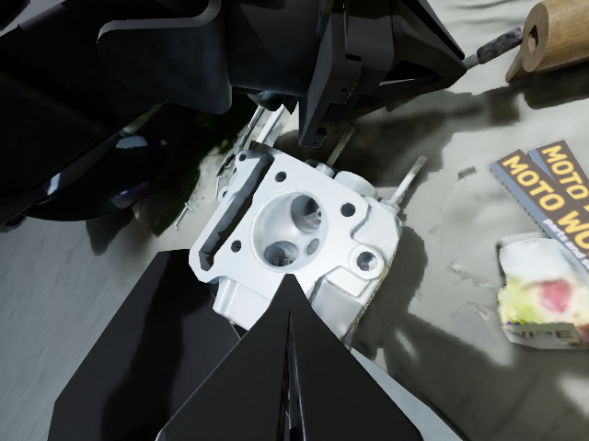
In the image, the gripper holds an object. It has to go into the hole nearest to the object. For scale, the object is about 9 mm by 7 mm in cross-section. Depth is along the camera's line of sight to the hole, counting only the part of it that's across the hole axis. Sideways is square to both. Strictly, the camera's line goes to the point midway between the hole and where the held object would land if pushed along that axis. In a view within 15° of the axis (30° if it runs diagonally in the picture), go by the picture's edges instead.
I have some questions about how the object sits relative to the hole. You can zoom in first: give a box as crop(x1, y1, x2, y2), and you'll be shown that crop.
crop(420, 0, 550, 130)
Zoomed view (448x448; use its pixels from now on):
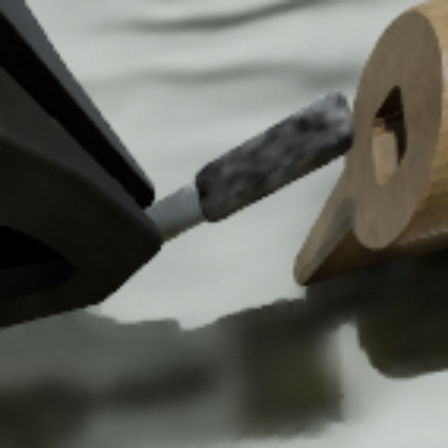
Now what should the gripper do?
Tilt the object's tail end 14.3 degrees toward the top of the picture and 17.2 degrees to the near side, pivoting on its leading end. Move the object 4.8 mm toward the bottom of the picture and 2.2 mm to the far side. Then guide it straight in.
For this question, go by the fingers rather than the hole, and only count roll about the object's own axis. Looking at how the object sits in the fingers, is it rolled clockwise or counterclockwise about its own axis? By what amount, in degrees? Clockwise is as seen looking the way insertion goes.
Clockwise, 13.6 degrees
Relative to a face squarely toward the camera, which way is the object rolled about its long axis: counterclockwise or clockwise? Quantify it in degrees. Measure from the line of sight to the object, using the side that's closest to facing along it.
Counterclockwise, 24.9 degrees
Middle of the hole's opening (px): [388, 137]
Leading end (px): [351, 116]
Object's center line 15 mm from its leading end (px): [233, 182]
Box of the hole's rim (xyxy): [371, 85, 406, 186]
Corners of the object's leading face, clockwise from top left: [343, 81], [355, 132], [358, 149], [346, 100]
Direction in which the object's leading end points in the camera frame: [0.64, -0.16, -0.75]
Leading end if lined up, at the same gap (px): [342, 152]
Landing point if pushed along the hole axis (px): [398, 99]
